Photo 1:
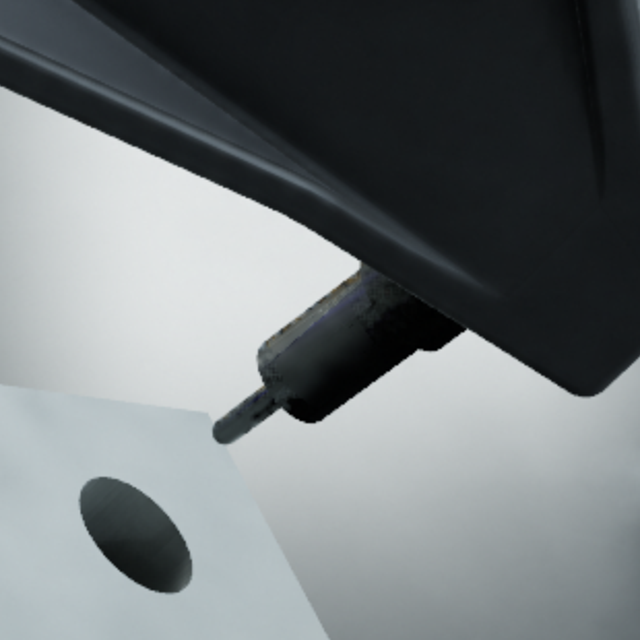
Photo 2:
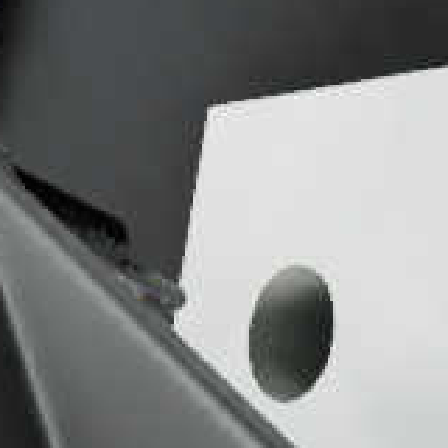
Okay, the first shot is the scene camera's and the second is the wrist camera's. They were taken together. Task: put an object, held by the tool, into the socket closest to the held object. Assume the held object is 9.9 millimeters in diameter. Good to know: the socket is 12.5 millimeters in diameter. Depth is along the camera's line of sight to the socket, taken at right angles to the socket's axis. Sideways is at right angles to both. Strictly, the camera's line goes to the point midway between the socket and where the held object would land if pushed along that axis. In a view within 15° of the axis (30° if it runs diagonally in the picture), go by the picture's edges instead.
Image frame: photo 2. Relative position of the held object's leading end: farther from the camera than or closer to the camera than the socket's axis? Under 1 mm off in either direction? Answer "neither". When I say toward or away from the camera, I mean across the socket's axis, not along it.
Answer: Closer
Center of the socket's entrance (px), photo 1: [136, 534]
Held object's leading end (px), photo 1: [216, 438]
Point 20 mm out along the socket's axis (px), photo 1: [287, 391]
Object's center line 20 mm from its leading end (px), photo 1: [384, 312]
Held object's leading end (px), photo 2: [183, 302]
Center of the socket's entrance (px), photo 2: [289, 331]
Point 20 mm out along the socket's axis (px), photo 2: [106, 272]
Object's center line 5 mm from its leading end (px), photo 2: [138, 280]
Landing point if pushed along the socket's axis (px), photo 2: [298, 339]
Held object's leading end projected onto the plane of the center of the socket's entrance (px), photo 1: [122, 527]
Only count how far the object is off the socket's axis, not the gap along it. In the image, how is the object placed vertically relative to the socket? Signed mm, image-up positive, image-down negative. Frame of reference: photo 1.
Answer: +1 mm
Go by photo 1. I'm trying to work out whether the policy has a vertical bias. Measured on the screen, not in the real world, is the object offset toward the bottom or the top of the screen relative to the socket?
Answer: Top
